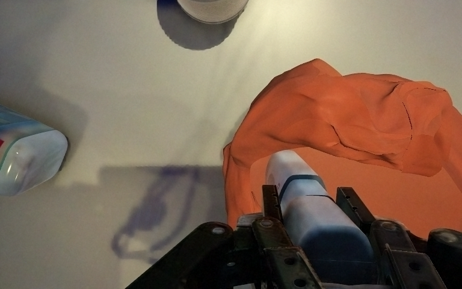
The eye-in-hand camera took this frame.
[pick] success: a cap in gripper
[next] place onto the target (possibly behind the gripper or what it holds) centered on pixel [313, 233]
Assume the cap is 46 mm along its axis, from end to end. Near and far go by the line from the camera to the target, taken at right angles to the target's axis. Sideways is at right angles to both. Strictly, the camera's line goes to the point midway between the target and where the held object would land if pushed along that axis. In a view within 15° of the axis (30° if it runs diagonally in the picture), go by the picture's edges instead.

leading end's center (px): (309, 242)
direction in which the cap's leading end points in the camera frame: [0.05, -0.08, 1.00]
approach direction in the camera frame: [0.01, -0.18, 0.98]
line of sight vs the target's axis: 29°
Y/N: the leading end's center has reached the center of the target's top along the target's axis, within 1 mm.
no
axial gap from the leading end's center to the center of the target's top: 5.6 mm
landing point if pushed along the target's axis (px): (306, 236)
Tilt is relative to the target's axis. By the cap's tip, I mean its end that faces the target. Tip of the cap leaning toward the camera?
No
